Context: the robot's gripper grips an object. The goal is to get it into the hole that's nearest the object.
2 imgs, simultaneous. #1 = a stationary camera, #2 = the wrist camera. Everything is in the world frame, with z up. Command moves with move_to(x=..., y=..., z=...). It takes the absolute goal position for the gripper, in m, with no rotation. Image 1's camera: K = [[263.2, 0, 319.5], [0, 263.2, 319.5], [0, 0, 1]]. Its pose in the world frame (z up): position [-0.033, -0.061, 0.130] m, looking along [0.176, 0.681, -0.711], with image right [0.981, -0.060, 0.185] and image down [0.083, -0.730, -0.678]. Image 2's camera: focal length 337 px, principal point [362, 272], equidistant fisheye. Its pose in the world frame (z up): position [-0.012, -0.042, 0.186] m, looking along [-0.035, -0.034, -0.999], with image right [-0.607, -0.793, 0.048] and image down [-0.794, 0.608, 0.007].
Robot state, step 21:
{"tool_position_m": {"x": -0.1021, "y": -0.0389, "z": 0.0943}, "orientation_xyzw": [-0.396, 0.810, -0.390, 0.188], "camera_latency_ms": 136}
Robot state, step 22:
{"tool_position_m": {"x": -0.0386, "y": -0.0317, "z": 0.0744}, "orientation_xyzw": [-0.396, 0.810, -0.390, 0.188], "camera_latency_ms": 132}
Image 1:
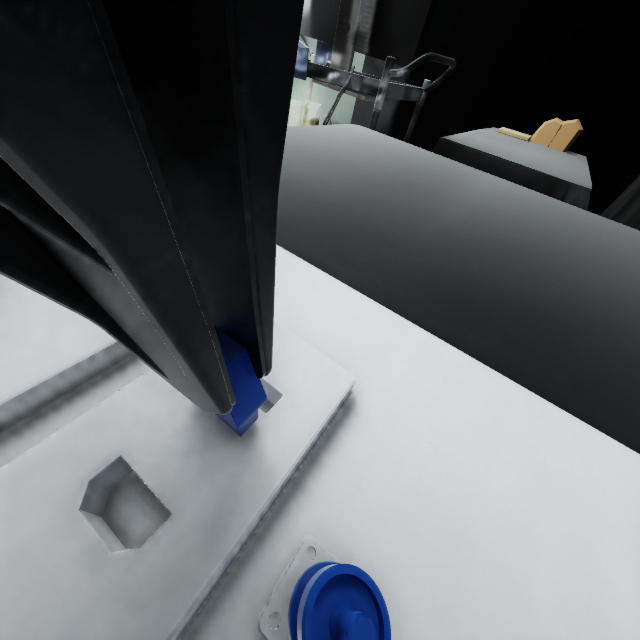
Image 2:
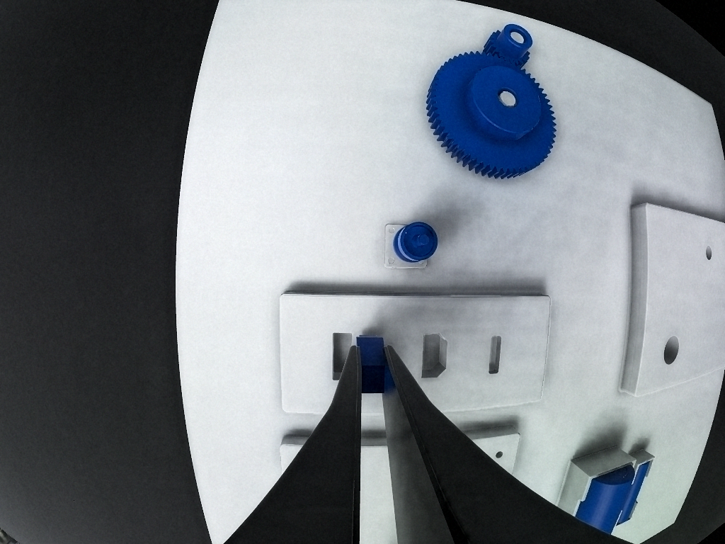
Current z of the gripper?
0.0744
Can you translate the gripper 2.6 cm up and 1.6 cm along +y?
move_to(x=-0.0386, y=-0.0157, z=0.1004)
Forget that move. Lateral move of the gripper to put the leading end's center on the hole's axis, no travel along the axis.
move_to(x=-0.0329, y=-0.0239, z=0.0744)
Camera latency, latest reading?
132 ms
